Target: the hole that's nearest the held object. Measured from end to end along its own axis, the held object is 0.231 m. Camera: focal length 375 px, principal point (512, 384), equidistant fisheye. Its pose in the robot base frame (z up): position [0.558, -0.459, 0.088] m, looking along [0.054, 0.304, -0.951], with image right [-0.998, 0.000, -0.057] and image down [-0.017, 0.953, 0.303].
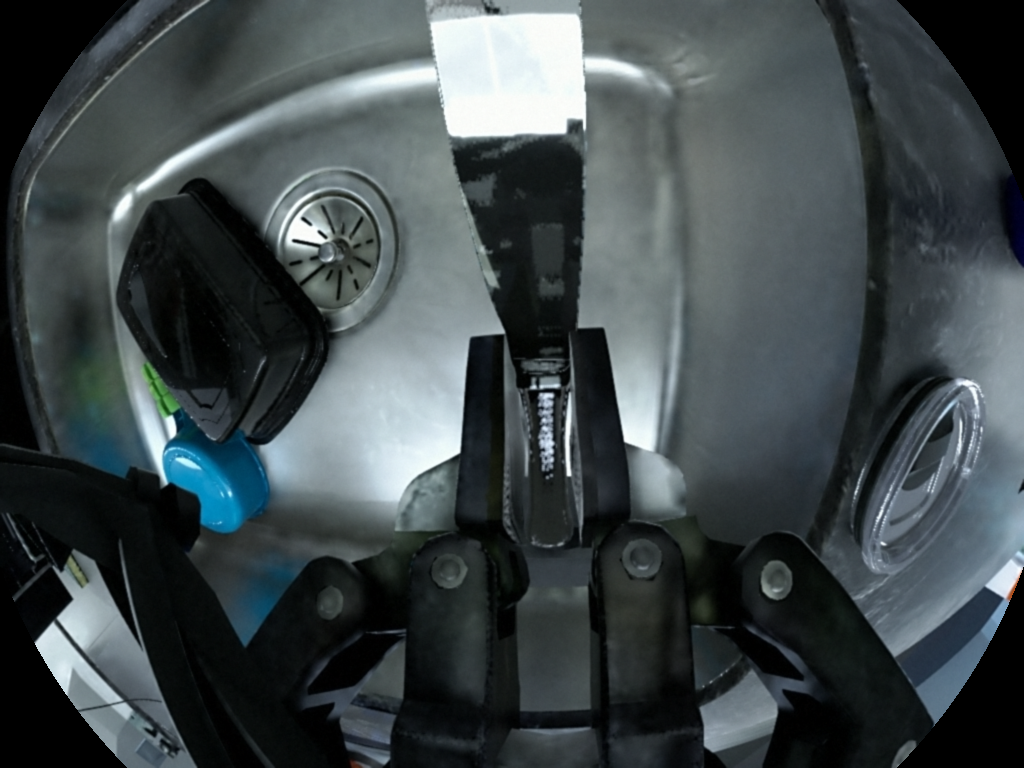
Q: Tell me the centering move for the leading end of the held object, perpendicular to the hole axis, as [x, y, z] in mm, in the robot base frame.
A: [-5.8, -2.0, -3.3]
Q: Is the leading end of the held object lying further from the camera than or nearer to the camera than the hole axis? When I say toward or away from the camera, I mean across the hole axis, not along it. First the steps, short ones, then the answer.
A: Leading end at (549, 539), hole at (560, 537)
Gap along the axis ≈ 7.3 mm
Pushed straight in, it lands at (548, 545)
Its miss has a component of 8.4 px nearer to the camera
Scale that way ≈ 1.91 px/mm
Offset = 8.4 / 1.91 = 4.4 mm
=> nearer
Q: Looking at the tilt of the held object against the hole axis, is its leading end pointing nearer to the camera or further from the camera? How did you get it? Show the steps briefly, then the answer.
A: Leading end at (549, 539)
50 mm back along its center line: (548, 495)
If it were straight, that would be at (551, 489)
The difference has a component of 5.4 px nearer to the camera
At about 2.53 px/mm, that's 5.4 / 2.53 = 2.1 mm
Its tail end leans asin(2.1 / 50) = 2° that way, so its leading end points further from the camera
=> further
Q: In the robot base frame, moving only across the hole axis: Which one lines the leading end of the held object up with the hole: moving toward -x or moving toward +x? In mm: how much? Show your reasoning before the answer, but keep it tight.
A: Move to the right ≈ 5.4 mm, along [-1.00, 0.01, 0.10]
Move further from the camera ≈ 4.4 mm, along [-0.09, -0.47, -0.88]
x: 5.4 × -1.0 + 4.4 × -0.09 = -5.8 mm
=> -x, 5.8 mm
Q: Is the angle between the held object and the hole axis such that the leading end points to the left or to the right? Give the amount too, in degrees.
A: right, 1°
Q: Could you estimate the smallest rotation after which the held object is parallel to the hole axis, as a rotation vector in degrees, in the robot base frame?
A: [2, -1, -1]
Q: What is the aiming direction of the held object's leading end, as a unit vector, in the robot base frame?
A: [-0.06, 0.86, -0.50]
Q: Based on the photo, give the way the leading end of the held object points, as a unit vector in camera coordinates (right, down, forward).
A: [0.09, 0.67, 0.74]
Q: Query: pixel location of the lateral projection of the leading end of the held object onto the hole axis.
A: (561, 532)
